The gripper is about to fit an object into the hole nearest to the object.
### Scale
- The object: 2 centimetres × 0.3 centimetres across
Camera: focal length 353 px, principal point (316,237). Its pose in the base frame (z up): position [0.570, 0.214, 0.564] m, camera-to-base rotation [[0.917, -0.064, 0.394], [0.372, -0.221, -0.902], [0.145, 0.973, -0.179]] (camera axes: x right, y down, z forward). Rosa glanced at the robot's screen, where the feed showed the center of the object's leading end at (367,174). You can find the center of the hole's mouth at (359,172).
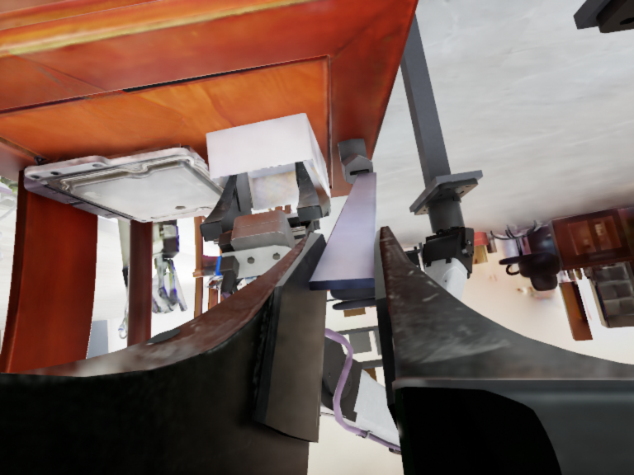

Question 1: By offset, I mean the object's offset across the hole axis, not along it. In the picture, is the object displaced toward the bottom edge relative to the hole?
Yes
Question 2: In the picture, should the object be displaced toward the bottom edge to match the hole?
No
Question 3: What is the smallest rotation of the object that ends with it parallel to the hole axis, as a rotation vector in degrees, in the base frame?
[2, 7, -10]
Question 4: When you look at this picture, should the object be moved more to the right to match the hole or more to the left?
left
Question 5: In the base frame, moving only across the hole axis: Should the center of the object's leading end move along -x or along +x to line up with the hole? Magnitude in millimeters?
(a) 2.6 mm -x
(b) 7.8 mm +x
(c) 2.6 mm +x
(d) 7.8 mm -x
d
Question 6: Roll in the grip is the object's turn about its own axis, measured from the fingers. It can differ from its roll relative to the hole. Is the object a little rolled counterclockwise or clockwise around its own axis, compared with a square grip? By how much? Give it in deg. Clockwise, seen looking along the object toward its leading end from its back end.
0 deg
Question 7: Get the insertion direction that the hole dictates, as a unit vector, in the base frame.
[0.35, -0.79, -0.50]
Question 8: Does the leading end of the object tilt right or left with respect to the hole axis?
Right
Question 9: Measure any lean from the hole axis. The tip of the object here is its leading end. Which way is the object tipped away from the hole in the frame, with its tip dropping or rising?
dropping
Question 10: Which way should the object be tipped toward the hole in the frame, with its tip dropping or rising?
rising
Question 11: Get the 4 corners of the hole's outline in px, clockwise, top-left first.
(349,171), (369,168), (369,172), (350,175)
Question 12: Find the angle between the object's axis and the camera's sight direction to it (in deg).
6 deg
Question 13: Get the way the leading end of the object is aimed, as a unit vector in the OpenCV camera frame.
[0.16, -0.28, 0.95]
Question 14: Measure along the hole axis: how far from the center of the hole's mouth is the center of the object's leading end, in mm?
Hard to tell when looking along the axis: probably 0 to 34 mm. A look from the side would help.
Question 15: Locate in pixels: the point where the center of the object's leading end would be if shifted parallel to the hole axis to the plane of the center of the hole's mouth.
(366,174)
